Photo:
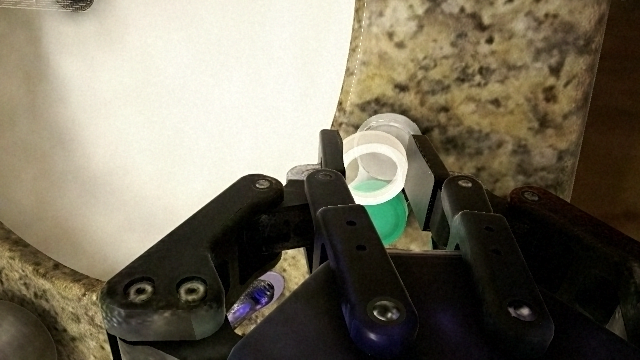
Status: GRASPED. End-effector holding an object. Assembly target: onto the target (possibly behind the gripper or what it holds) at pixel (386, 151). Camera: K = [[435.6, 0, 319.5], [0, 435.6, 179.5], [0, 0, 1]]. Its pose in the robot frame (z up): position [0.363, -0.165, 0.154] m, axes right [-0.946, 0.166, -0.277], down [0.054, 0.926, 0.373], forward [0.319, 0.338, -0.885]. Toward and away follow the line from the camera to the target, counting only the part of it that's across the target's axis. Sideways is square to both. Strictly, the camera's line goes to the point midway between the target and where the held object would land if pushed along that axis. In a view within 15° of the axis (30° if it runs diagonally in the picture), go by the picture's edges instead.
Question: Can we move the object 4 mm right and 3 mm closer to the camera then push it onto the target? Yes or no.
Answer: No. Tilt the object's tail end 21° left and 5° closer to the camera, pivoting on its leading end. Then make that move, and slide it straight on.
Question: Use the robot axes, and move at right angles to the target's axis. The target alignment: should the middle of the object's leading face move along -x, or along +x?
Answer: -x
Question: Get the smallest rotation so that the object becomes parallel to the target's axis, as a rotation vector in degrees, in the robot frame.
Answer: [15, 15, 0]
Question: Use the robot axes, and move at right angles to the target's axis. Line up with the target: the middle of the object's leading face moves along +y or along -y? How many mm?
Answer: 0 mm
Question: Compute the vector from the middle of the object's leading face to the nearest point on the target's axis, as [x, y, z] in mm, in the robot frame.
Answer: [-5.4, -0.3, 0.0]
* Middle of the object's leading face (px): (368, 164)
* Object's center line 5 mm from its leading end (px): (369, 170)
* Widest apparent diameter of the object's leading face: 77 px
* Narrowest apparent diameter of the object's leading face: 64 px
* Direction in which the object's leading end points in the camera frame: [-0.03, -0.57, 0.82]
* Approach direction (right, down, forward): [0.28, -0.37, 0.89]
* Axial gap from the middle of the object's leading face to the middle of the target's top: 14 mm
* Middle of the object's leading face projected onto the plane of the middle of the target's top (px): (374, 153)
